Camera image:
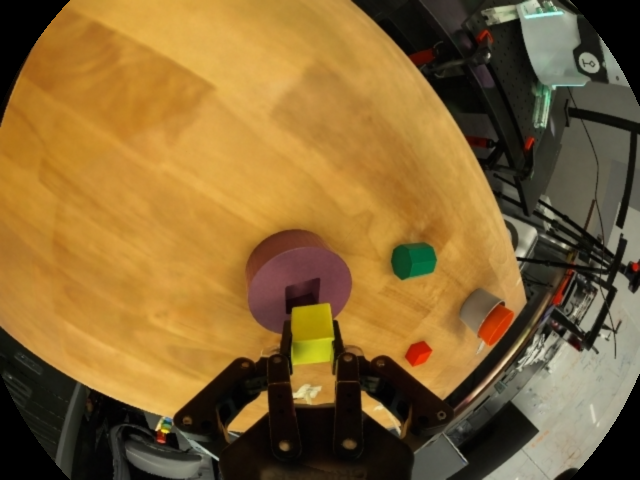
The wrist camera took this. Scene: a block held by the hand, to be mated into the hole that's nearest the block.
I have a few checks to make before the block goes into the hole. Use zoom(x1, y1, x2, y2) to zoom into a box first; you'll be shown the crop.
zoom(270, 240, 390, 360)
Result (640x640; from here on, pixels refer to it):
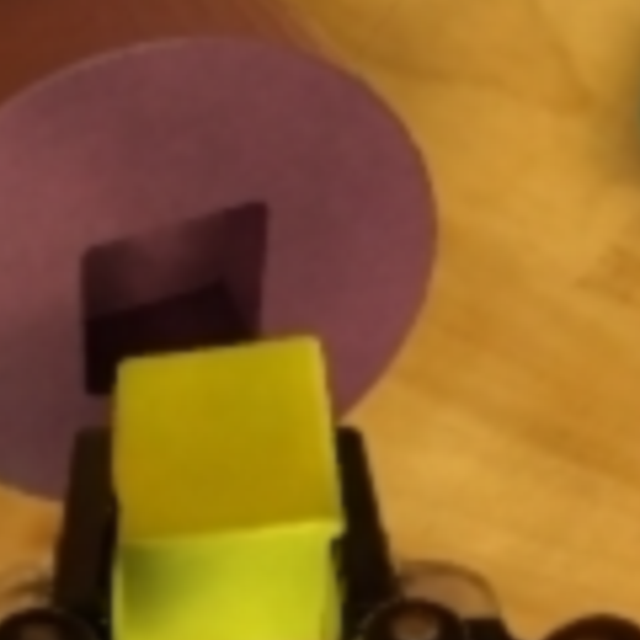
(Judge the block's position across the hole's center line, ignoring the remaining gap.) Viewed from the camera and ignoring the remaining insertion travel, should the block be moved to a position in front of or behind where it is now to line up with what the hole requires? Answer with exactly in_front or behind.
in_front
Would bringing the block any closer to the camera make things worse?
No
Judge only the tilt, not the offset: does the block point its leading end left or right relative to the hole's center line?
Right
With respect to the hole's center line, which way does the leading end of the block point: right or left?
Right
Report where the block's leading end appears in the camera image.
(216, 415)
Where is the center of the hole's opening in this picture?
(174, 302)
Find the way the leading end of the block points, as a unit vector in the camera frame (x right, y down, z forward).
[-0.05, -0.44, 0.89]
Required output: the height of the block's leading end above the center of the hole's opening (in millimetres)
22.7 mm
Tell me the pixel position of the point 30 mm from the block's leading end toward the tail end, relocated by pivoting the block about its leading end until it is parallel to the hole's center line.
(285, 560)
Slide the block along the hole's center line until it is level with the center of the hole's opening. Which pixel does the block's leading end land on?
(174, 325)
